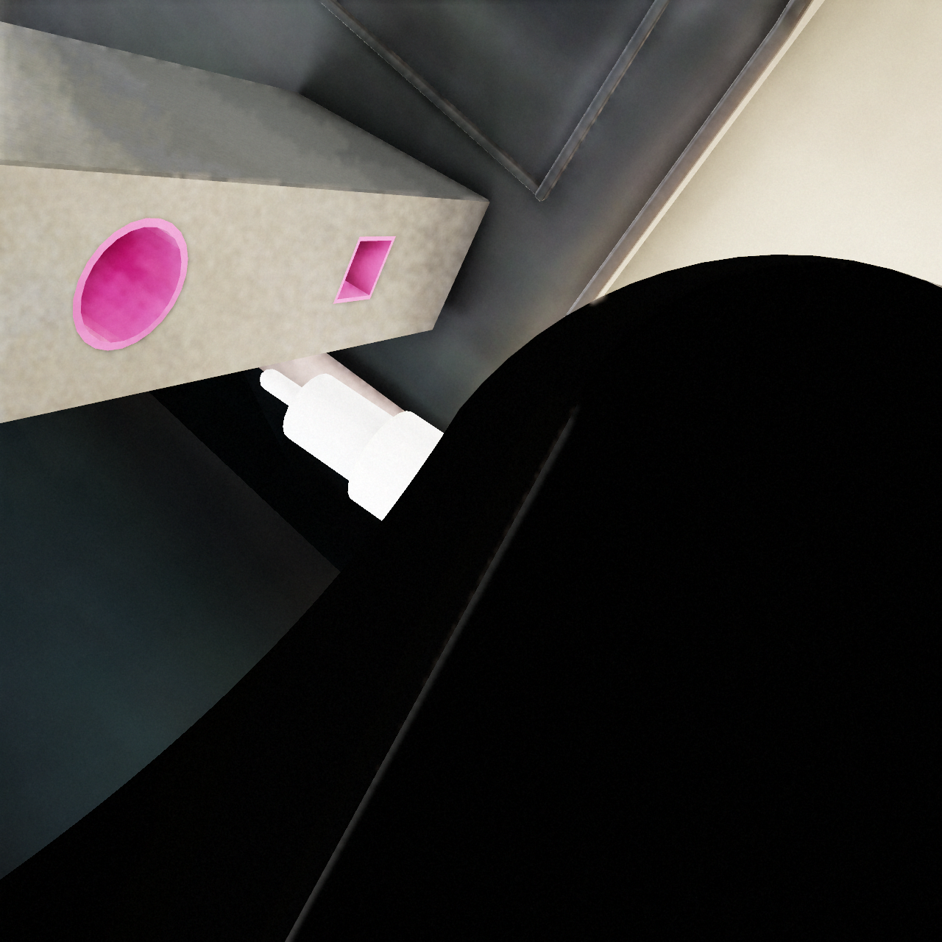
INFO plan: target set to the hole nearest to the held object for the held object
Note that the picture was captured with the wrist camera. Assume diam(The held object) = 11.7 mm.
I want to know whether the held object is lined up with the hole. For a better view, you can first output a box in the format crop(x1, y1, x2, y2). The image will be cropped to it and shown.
crop(0, 50, 520, 570)
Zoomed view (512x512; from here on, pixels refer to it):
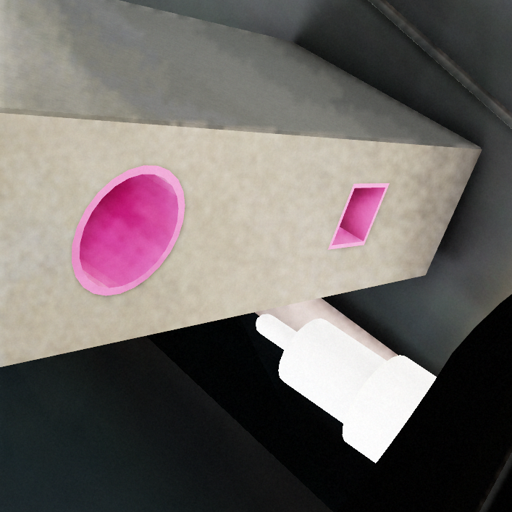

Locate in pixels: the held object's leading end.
(258,319)

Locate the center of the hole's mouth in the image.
(131,232)

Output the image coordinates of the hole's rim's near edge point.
(94,207)

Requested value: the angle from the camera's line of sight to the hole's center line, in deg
53°

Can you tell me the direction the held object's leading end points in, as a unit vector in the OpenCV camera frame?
[-0.80, -0.53, 0.26]

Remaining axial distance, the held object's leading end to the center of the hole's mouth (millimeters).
17.7 mm

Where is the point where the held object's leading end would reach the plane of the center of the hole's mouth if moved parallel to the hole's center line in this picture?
(149,246)

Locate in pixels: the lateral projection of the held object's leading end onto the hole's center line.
(244,307)

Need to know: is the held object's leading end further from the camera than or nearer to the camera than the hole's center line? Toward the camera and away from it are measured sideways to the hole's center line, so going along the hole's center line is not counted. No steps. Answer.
further

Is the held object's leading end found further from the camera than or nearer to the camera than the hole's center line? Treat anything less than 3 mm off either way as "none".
further

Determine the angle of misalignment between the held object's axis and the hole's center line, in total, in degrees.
2°
